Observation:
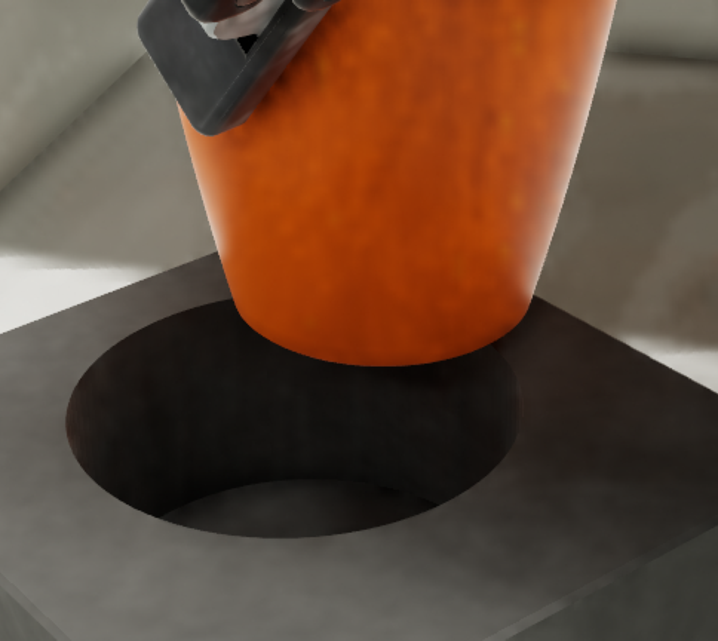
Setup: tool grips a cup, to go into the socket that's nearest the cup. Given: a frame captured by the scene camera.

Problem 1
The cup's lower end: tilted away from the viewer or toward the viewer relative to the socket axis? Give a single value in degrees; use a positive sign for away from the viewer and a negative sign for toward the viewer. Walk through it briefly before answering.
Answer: If it were straight, the cup would be seen about 61° from end-on
It's seen about 61° from end-on
Its tail end leans 61 - 61 = 0°
Answer: 0

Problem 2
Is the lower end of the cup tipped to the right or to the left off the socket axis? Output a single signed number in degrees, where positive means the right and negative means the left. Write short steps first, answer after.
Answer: Lower end at (381, 294)
50 mm back along its center line: (383, 17)
If it were straight, that would be at (374, 19)
The difference has a component of 9.0 px to the right
At about 6.33 px/mm, that's 9.0 / 6.33 = 1.4 mm
Its tail end leans asin(1.4 / 50) = 2° that way, so its lower end points to the left
Answer: -2

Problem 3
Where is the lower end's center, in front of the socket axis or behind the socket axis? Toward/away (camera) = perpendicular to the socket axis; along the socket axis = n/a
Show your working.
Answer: Lower end at (381, 294), socket at (293, 402)
Gap along the axis ≈ 2.5 mm
Pushed straight in, it lands at (381, 307)
Its miss has a component of 92.3 px away from the viewer
Scale that way ≈ 3.11 px/mm
Offset = 92.3 / 3.11 = 29.7 mm
Answer: behind
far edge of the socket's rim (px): (293, 291)
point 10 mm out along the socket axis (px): (290, 348)
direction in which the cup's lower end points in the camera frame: [0.03, 0.87, 0.49]
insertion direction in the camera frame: [0.06, 0.87, 0.50]
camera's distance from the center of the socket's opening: 31.6 cm
